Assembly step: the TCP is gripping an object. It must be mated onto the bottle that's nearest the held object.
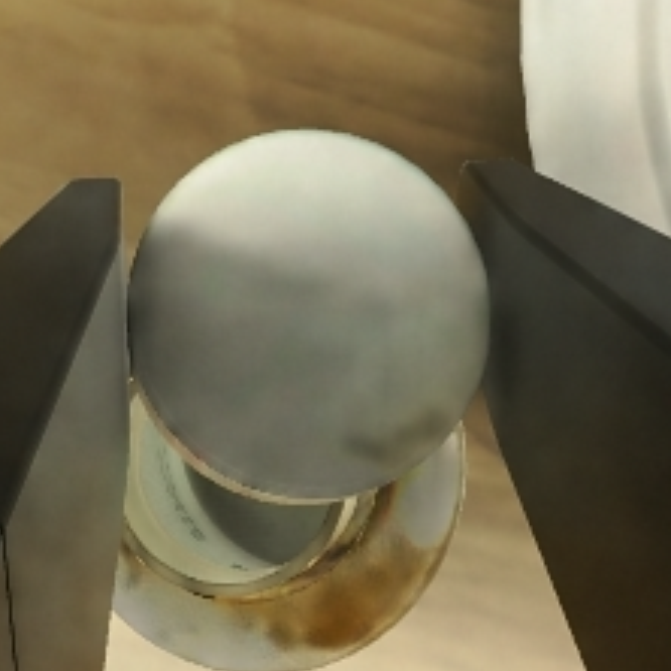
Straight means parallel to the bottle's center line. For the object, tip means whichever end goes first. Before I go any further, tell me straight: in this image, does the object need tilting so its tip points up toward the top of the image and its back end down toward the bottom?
Yes

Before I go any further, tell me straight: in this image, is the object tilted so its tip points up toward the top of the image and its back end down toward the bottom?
No

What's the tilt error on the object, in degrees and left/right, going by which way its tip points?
10° left

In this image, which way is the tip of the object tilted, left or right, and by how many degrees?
Left, 10 degrees

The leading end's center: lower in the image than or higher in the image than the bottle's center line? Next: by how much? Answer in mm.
11.5 mm higher

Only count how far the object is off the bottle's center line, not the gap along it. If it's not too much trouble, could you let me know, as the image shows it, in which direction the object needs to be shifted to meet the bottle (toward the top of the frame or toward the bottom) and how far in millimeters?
Toward the bottom of the frame, 11.5 mm

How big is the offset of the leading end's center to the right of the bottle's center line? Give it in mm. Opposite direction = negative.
7.7

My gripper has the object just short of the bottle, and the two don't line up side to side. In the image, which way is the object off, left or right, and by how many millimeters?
Right, 7.7 mm

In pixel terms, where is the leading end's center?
(297, 322)

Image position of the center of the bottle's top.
(223, 464)

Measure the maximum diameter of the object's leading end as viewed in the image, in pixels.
353

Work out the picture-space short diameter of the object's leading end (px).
343

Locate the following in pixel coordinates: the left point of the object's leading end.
(123, 321)

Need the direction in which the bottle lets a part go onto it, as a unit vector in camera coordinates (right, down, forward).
[0.18, 0.23, 0.96]

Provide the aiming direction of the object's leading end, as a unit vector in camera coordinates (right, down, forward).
[0.00, 0.28, 0.96]

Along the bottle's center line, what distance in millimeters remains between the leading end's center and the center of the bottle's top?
Unclear from nearly end-on: probably 10 to 23 mm. A look from the side would settle it.

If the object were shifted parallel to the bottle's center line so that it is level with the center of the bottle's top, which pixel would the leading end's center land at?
(309, 328)

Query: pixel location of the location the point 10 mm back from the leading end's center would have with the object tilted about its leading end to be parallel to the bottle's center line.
(284, 316)

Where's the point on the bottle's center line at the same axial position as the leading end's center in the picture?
(201, 473)

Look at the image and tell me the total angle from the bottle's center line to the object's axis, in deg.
10
